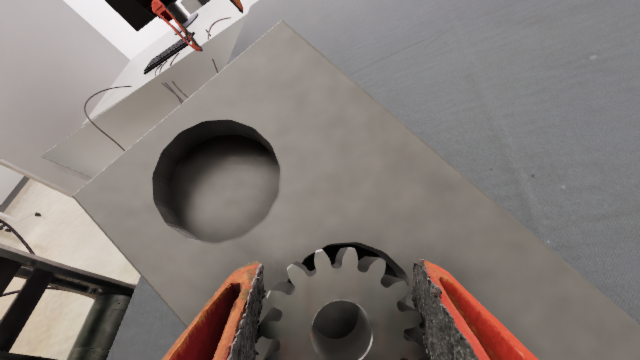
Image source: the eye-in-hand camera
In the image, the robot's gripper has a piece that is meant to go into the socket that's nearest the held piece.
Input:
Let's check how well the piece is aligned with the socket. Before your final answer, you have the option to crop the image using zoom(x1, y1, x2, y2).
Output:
zoom(200, 60, 500, 360)
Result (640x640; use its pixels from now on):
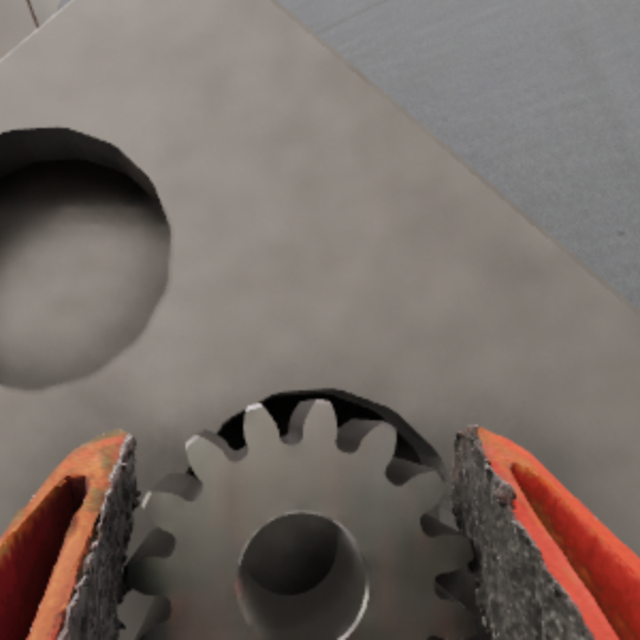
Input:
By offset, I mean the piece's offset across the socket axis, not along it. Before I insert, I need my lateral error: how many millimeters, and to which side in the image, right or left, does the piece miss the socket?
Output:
5.1 mm, left
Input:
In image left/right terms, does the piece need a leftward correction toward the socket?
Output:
No
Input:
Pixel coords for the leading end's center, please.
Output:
[288, 541]
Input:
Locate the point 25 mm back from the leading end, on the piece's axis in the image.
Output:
[302, 580]
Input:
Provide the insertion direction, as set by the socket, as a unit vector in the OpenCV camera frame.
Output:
[-0.02, 0.24, 0.97]
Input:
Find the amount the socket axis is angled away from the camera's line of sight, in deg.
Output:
10 deg
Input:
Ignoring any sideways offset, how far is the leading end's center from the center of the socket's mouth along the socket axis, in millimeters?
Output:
Can't tell exactly from nearly end-on: probably 1 to 13 mm. A look from the side would settle it.
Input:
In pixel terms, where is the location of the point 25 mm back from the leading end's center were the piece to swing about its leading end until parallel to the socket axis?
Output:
[300, 575]
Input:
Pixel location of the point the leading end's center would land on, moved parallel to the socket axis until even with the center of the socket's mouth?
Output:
[287, 538]
